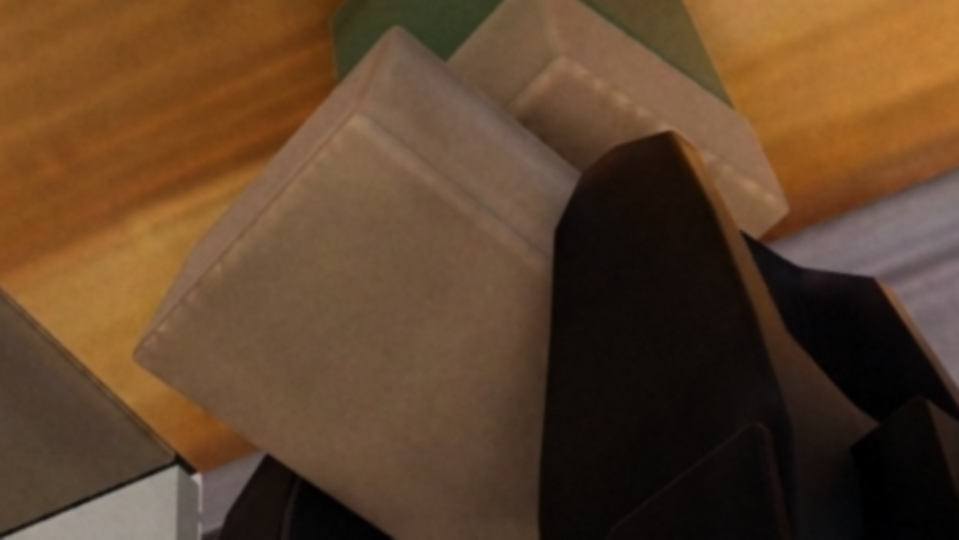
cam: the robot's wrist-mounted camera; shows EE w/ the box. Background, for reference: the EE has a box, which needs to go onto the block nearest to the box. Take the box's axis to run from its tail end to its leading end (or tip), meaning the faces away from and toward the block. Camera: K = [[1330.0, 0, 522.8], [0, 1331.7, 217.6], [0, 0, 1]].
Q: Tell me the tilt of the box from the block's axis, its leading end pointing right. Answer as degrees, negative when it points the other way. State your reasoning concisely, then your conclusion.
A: Leading end at [569, 357]
10 mm back along its center line: [560, 436]
If it were straight, that would be at [594, 450]
The difference has a component of 28.7 px left
At about 12.78 px/mm, that's 28.7 / 12.78 = 2.2 mm
Its tail end leans asin(2.2 / 10) = 13° that way, so its leading end points right
Answer: 13

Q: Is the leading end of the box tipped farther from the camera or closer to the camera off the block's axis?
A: farther

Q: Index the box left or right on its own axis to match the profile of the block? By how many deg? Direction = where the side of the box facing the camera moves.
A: right, 1°

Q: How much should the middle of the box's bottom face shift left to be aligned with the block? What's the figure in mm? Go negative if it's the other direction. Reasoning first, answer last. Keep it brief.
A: Leading end at [569, 357], block at [573, 245]
Gap along the axis ≈ 11.8 mm
Pushed straight on, it lands at [544, 261]
Its miss has a component of 31.7 px left
Scale that way ≈ 11.07 px/mm
Offset = 31.7 / 11.07 = 2.9 mm
Answer: -2.9

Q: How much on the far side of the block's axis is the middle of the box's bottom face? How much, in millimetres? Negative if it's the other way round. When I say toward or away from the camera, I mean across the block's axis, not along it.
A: 1.0

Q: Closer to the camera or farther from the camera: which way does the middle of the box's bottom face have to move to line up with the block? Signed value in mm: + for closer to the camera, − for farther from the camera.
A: 1.0

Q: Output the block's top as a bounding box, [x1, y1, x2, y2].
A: [339, 53, 798, 396]

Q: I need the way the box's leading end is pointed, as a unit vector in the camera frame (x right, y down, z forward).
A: [0.10, -0.53, 0.84]

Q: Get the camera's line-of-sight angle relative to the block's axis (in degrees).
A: 45°
